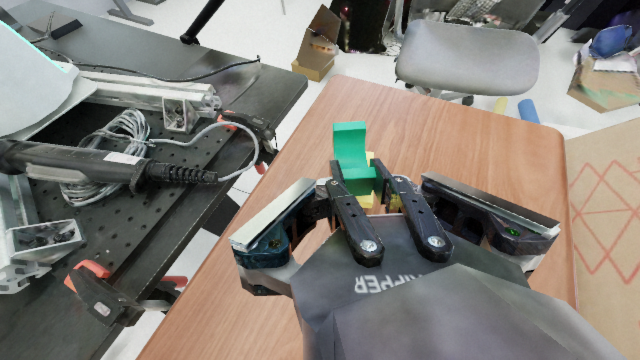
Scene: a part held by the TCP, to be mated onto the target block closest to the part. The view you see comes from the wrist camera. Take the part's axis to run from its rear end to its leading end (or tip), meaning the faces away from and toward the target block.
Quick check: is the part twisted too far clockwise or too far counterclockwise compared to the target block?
counterclockwise
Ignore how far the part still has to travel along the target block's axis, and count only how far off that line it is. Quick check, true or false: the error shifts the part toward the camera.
True
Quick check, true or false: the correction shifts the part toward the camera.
False
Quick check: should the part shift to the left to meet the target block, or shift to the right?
It should shift to the right.
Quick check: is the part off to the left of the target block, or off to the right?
It's off to the left.
